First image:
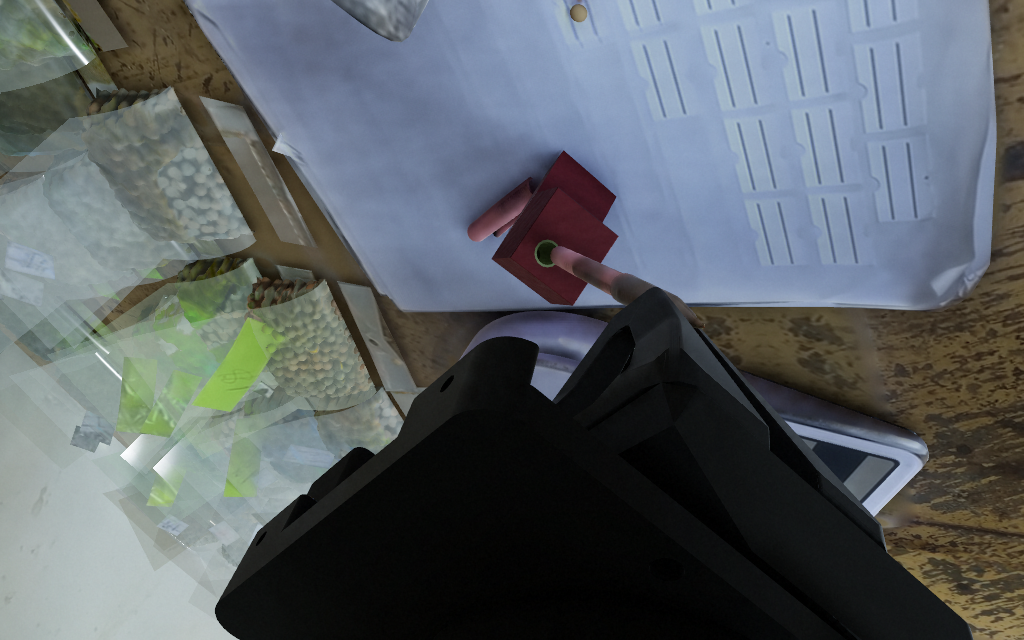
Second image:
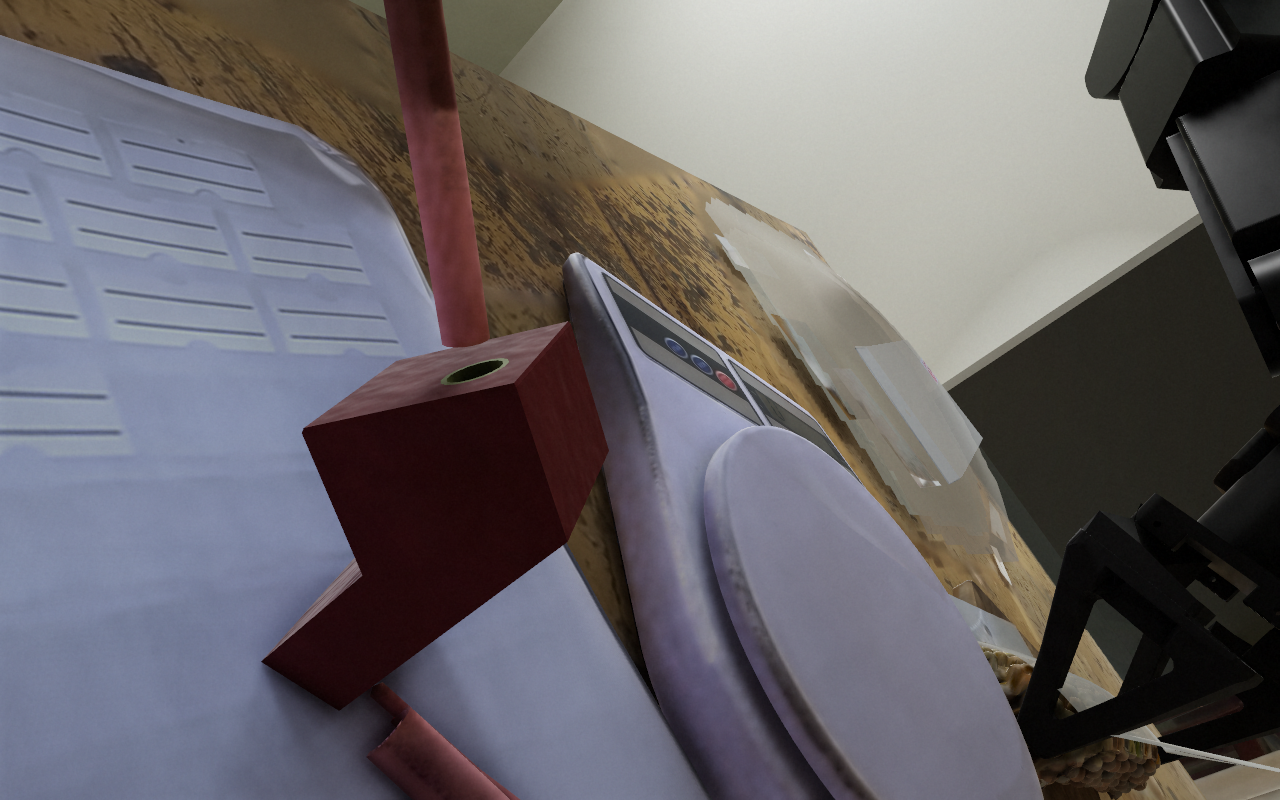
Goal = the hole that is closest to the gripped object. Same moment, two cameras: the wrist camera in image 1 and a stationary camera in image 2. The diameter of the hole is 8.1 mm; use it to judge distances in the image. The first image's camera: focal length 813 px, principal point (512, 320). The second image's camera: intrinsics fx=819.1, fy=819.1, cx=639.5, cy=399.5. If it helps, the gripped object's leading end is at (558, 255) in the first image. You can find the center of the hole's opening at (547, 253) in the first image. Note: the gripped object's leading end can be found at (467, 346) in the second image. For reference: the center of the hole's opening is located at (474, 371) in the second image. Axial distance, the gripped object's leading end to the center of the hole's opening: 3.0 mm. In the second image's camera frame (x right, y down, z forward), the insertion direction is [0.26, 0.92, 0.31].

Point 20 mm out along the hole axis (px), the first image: (568, 251)
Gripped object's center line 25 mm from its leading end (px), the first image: (577, 264)
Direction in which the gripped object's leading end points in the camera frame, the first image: [-0.19, -0.20, 0.96]
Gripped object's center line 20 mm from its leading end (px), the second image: (444, 203)
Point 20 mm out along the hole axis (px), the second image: (426, 230)
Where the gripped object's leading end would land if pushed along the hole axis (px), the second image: (473, 366)
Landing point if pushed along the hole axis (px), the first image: (555, 255)
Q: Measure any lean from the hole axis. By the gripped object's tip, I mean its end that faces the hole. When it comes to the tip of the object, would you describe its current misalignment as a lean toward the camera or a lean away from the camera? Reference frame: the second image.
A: Away
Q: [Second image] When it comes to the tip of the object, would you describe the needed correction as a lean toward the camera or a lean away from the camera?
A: Toward
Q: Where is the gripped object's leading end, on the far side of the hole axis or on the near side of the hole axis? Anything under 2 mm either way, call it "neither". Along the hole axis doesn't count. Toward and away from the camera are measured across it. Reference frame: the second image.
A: Far side
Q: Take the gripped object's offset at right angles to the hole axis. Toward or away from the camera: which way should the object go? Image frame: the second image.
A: Toward the camera
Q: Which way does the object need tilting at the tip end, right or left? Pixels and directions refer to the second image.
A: Right
